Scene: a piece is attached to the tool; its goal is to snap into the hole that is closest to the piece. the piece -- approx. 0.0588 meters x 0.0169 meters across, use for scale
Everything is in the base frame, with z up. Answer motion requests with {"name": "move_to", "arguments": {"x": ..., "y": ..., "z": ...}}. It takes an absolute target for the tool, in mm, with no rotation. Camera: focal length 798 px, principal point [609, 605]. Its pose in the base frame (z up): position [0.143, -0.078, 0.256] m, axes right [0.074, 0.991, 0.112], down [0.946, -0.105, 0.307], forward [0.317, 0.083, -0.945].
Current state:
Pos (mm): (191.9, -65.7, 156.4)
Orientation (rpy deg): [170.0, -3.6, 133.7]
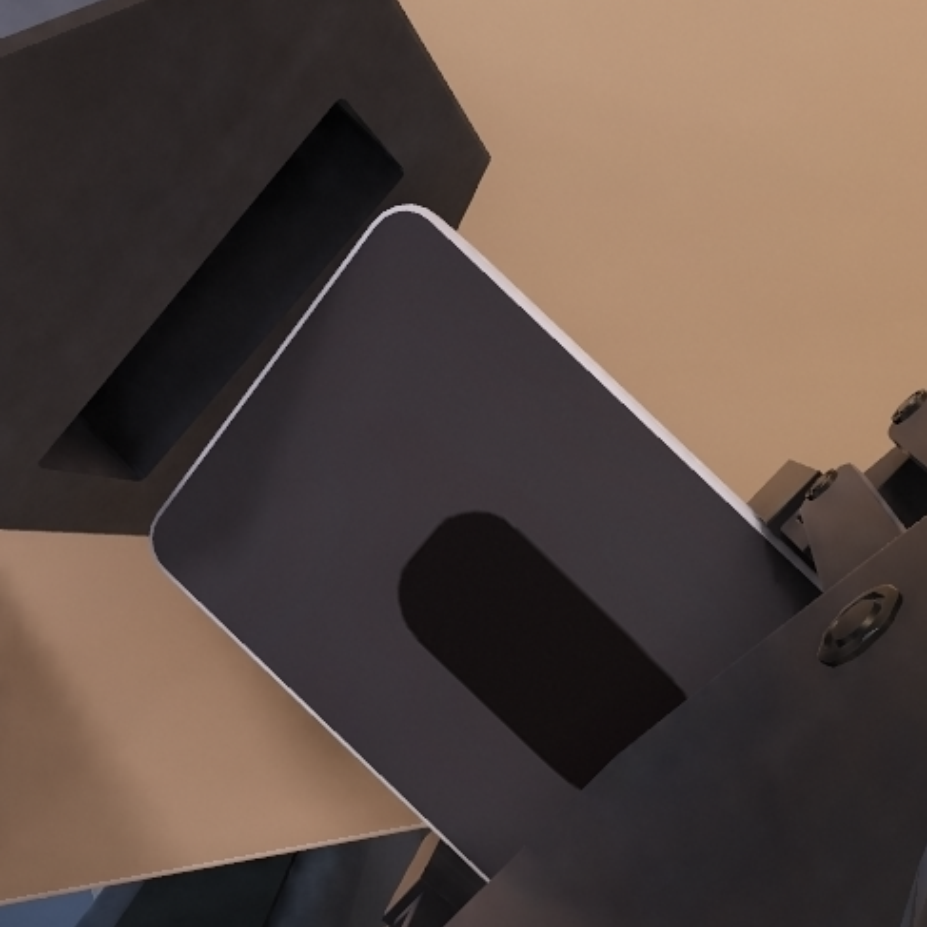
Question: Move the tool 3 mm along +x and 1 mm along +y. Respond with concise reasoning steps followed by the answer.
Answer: Now at (191.9, -65.7, 156.4)
Move by (3.0, 1.0, 0.0)
x: 191.9 + 3.0 = 194.9
y: -65.7 + 1.0 = -64.7
z: 156.4 + 0.0 = 156.4
=> {"name": "move_to", "arguments": {"x": 194.9, "y": -64.7, "z": 156.4}}
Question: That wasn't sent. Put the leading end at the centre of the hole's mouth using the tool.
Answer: {"name": "move_to", "arguments": {"x": 182.4, "y": -73.5, "z": 151.9}}
